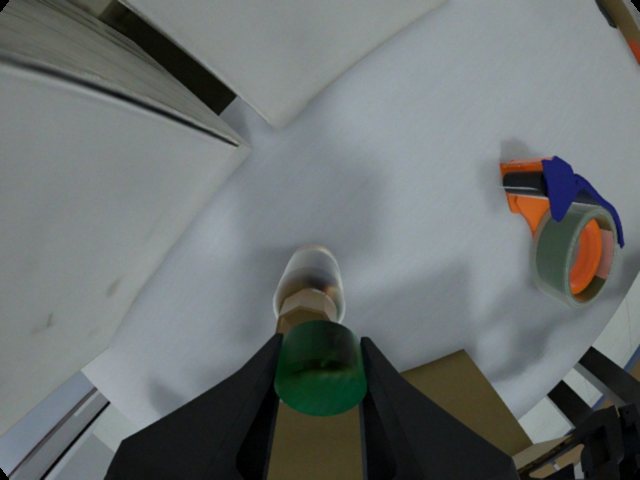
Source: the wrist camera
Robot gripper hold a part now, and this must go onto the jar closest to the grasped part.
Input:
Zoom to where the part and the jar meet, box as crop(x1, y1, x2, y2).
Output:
crop(260, 280, 410, 430)
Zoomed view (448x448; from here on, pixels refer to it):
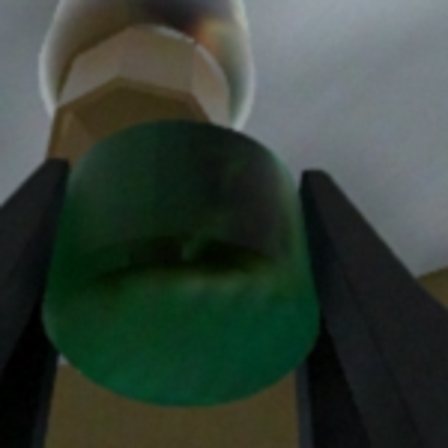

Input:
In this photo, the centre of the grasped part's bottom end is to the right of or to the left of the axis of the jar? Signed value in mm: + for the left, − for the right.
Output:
-7.1

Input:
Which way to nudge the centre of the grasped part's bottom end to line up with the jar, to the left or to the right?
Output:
left

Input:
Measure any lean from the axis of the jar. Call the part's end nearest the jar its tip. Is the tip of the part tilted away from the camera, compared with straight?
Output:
No

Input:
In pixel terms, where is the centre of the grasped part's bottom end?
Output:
(182, 211)

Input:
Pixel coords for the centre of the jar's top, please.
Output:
(135, 162)

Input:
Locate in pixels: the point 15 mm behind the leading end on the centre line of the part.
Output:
(179, 292)

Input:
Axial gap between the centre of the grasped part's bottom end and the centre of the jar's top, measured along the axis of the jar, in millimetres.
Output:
6.6 mm

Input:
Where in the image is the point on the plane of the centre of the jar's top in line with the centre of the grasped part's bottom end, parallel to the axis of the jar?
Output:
(183, 186)

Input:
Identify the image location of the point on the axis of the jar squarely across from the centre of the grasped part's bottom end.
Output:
(131, 187)
